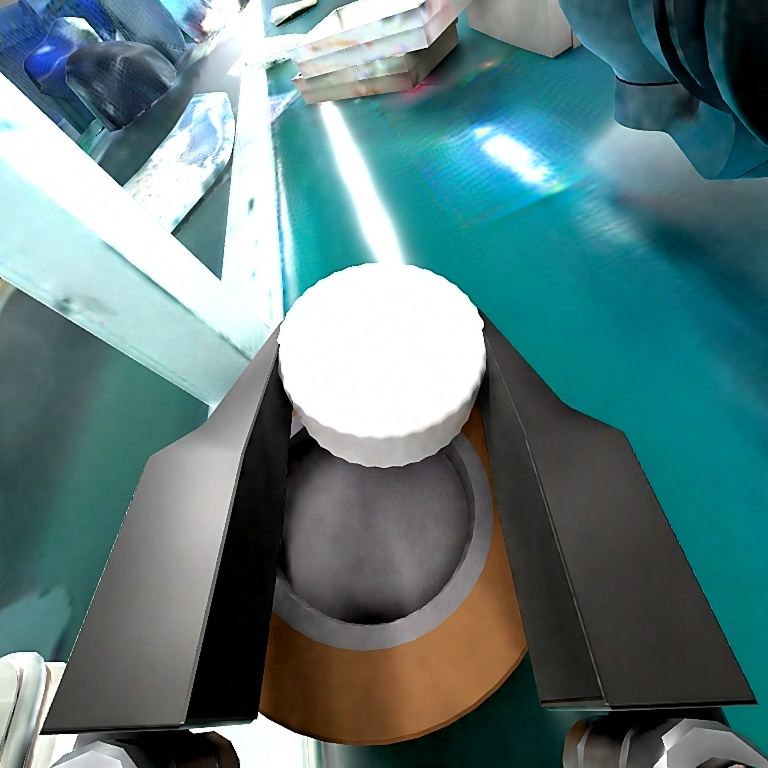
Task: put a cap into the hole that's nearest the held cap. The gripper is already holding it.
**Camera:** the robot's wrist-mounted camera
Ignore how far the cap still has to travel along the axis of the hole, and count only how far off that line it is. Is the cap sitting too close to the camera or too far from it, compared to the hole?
Too far
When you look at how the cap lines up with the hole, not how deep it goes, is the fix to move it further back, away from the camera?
No
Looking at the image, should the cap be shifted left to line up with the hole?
Yes
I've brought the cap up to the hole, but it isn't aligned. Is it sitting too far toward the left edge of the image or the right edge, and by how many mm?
The right edge, 7.0 mm
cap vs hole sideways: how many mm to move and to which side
7.0 mm, left
